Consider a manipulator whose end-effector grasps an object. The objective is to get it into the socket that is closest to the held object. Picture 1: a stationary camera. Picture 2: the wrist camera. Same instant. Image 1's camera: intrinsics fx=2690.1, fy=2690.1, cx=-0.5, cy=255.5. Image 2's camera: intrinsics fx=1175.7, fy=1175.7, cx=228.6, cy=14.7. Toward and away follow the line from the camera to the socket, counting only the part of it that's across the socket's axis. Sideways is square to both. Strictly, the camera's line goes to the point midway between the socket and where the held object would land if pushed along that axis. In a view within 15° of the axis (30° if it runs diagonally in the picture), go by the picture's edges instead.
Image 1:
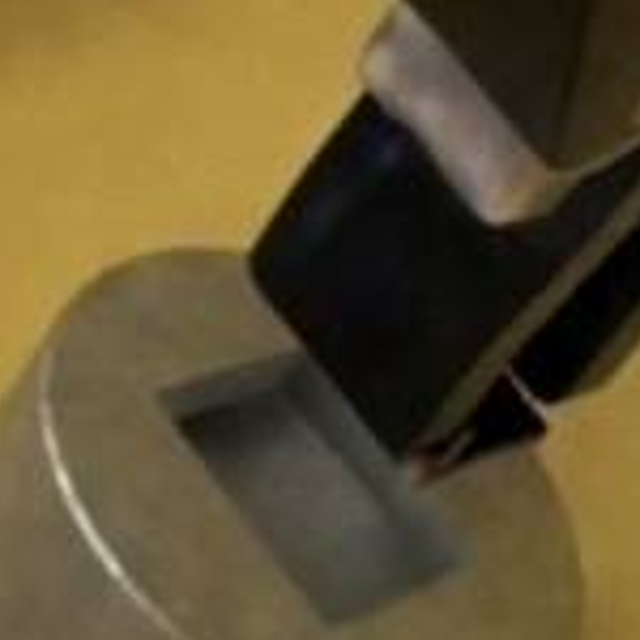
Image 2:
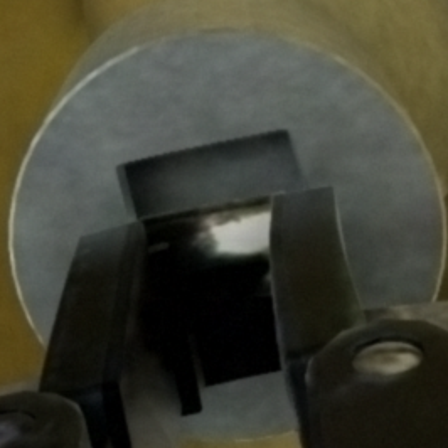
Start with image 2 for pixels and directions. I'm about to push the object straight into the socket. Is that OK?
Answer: Yes. It's lined up and straight, so slide it straight in.
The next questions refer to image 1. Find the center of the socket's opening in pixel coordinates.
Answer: (322, 476)
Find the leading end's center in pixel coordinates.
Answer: (407, 374)
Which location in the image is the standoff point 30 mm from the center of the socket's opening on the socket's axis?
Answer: (503, 255)
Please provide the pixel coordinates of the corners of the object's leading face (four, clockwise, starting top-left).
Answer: (265, 302), (401, 266), (547, 445), (413, 493)
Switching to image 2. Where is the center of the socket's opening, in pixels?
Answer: (228, 243)
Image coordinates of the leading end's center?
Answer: (233, 288)
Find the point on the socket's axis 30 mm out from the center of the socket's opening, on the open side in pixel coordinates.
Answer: (228, 358)
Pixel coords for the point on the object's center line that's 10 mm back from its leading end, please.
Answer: (231, 327)
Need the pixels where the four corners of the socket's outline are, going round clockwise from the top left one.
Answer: (114, 164), (295, 125), (337, 320), (162, 356)
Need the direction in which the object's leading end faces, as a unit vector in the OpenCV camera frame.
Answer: [0.02, -0.18, 0.98]
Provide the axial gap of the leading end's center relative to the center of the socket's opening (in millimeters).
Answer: 14.1
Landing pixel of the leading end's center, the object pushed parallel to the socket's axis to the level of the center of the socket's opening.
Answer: (232, 241)
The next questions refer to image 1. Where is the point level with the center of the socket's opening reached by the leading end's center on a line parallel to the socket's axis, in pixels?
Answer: (326, 473)
